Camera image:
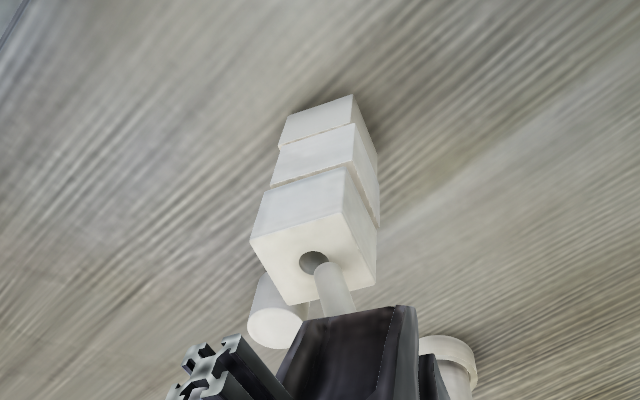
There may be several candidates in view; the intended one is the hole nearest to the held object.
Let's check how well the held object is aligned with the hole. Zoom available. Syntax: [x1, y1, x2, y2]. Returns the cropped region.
[270, 230, 370, 330]
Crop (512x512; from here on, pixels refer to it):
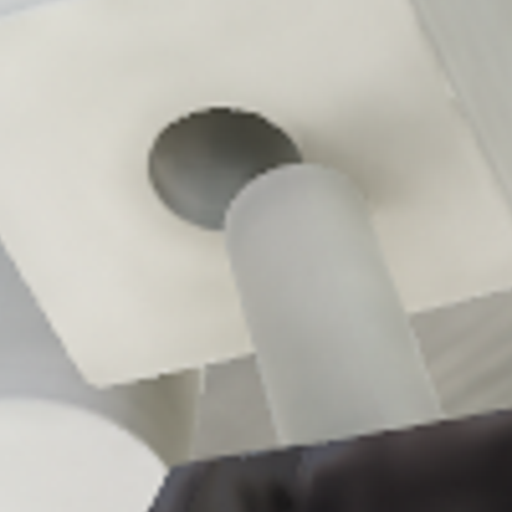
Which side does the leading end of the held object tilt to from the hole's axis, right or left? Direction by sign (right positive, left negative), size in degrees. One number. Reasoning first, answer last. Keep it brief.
Leading end at x=294, y=221
10 mm back along its center line: x=326, y=323
If it were straight, that would be at x=280, y=342
The difference has a component of 43.8 px right
At about 18.02 px/mm, that's 43.8 / 18.02 = 2.4 mm
Its rear end leans asin(2.4 / 10) = 14° that way, so its leading end points left
Final answer: -14
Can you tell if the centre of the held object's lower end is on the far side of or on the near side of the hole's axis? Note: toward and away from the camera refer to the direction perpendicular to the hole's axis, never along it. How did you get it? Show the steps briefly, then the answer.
Leading end at x=294, y=221, hole at x=226, y=171
Gap along the axis ≈ 2.1 mm
Pushed straight in, it lands at x=297, y=198
Its miss has a component of 16.1 px to the far side
Scale that way ≈ 12.78 px/mm
Offset = 16.1 / 12.78 = 1.3 mm
Final answer: far side
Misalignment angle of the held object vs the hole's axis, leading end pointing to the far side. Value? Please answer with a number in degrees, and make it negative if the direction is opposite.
+9
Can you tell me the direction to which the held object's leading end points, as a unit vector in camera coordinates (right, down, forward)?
[-0.17, -0.44, 0.88]
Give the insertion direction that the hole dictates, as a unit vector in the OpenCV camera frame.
[0.09, -0.56, 0.83]
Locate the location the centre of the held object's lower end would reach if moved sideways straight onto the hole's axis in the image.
x=222, y=195
